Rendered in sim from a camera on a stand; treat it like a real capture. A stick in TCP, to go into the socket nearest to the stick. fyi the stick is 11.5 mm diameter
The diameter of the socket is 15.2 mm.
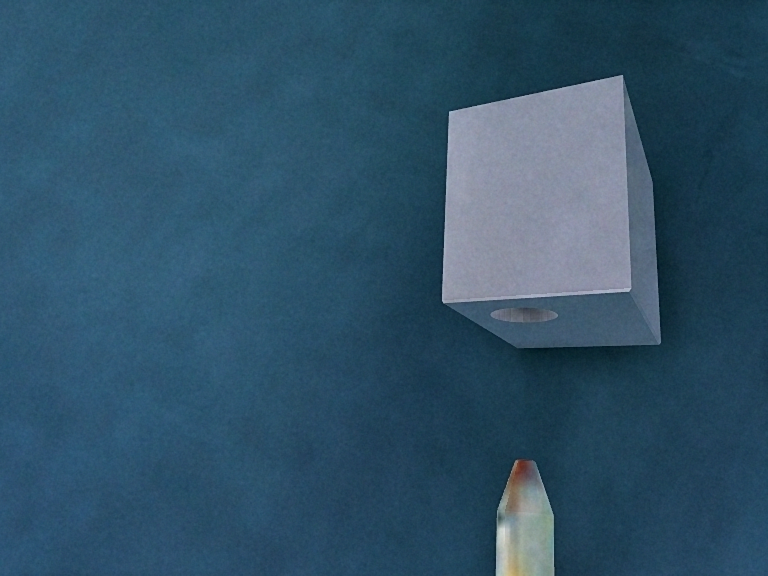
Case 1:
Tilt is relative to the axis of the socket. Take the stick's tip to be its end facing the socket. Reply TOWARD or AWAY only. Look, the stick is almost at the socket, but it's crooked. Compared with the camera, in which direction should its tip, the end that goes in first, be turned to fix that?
TOWARD
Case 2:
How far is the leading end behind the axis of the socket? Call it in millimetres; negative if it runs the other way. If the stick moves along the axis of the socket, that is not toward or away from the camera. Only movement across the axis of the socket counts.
-2
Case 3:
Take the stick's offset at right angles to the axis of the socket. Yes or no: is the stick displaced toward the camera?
Yes
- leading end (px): (525, 460)
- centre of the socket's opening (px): (523, 315)
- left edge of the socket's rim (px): (490, 314)
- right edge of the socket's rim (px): (558, 315)
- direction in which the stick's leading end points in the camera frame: [0.08, -0.94, 0.34]
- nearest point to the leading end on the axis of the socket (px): (523, 460)
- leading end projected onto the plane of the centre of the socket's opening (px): (525, 313)
